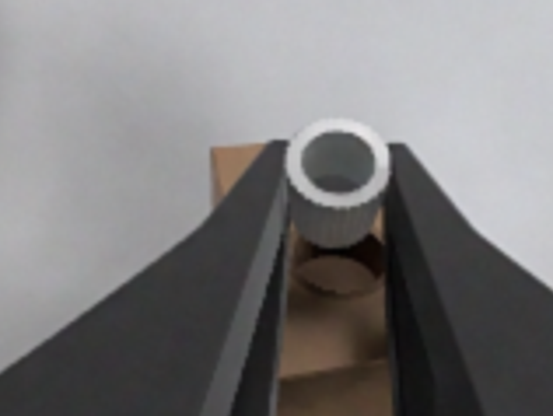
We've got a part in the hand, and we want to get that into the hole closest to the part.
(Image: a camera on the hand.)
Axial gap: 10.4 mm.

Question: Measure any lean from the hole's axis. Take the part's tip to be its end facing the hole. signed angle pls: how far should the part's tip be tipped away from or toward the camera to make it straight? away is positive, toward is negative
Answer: -17°
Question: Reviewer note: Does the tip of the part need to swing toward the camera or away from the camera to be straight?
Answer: The tip needs to swing 17° toward the camera.
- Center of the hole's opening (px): (339, 255)
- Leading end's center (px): (332, 211)
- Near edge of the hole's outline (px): (334, 291)
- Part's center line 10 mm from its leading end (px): (336, 182)
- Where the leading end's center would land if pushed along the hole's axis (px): (327, 252)
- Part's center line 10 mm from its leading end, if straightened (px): (338, 167)
